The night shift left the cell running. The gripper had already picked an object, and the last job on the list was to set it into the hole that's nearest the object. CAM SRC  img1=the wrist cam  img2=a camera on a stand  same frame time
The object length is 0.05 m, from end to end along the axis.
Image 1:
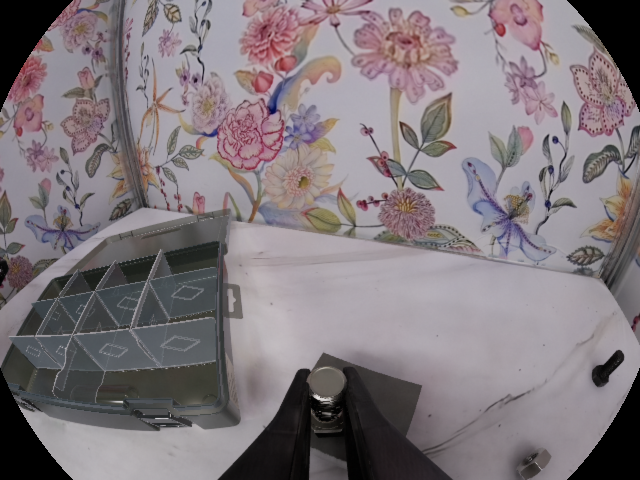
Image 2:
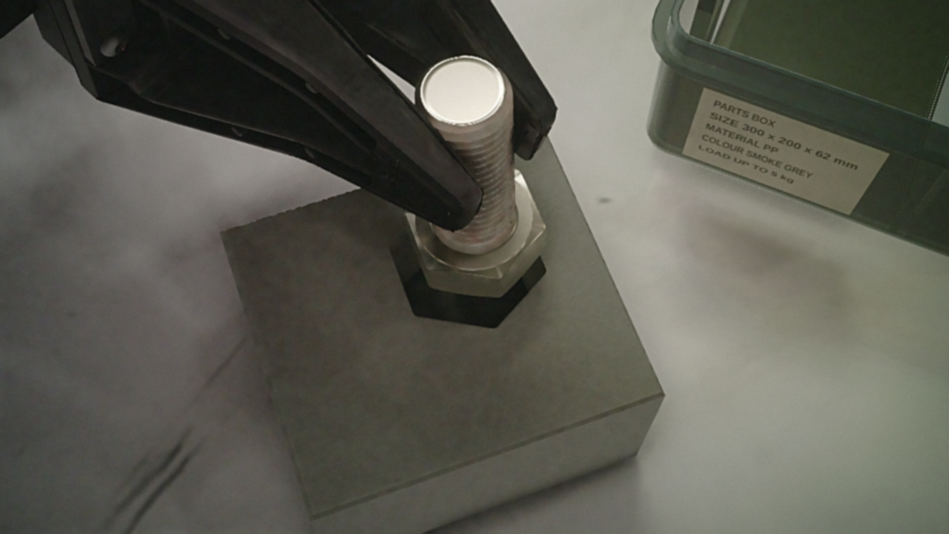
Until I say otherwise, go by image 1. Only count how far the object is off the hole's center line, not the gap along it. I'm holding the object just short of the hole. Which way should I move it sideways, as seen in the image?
Right.
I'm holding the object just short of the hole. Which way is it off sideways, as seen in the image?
Left.
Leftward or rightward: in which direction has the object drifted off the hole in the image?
Leftward
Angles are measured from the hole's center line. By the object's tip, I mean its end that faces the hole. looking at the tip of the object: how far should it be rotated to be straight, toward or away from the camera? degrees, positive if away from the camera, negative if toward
-4°
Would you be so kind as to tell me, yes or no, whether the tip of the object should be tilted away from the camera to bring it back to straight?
No
